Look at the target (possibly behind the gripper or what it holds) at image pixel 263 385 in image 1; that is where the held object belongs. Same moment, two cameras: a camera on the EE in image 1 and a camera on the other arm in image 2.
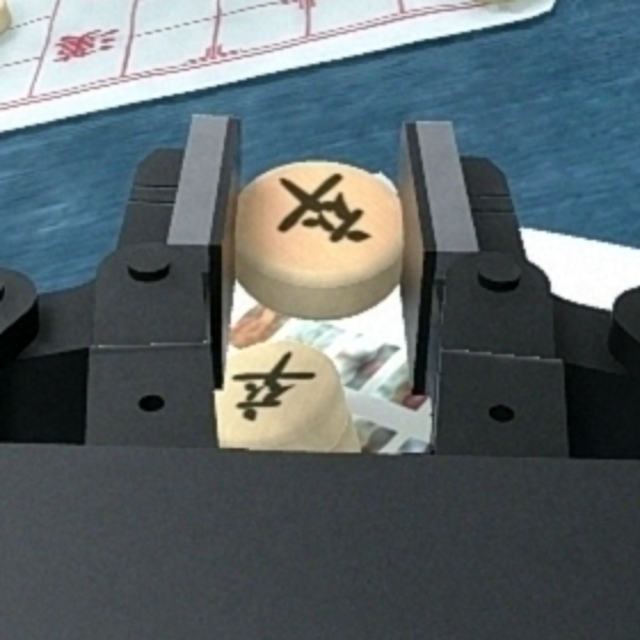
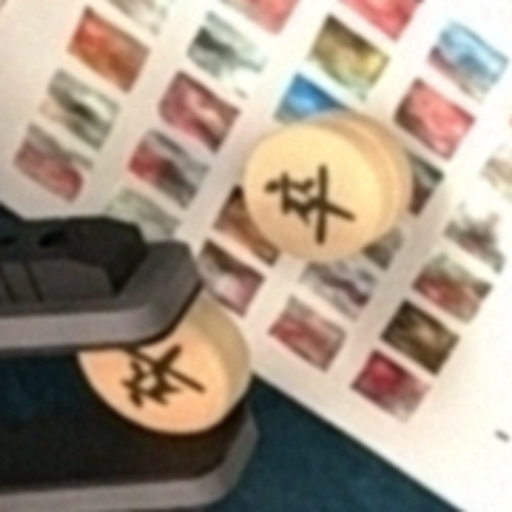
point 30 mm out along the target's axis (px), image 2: [240, 236]
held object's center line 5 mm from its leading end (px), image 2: [165, 357]

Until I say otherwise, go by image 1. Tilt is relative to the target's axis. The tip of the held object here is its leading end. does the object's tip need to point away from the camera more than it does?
no

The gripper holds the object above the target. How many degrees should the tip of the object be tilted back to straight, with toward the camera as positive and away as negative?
+11°
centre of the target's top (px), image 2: [309, 196]

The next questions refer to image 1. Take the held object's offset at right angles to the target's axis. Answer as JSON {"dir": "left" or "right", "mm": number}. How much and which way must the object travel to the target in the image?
{"dir": "left", "mm": 13.6}

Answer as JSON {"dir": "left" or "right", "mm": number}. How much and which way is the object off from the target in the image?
{"dir": "right", "mm": 13.6}
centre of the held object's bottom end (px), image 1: [317, 263]
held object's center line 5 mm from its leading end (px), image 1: [318, 238]

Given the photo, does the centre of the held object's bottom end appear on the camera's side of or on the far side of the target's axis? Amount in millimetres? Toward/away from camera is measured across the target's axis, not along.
15.7 mm to the camera's side

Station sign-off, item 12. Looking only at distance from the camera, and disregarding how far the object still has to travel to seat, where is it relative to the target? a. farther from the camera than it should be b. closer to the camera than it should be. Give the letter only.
b
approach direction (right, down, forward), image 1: [0.24, 0.81, 0.54]
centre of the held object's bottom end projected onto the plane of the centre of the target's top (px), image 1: [362, 421]
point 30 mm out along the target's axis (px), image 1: [216, 243]
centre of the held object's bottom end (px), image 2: [181, 340]
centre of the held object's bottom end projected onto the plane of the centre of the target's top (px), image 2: [259, 287]

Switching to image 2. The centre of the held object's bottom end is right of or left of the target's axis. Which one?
left

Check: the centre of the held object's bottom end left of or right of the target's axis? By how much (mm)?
11.7 mm left
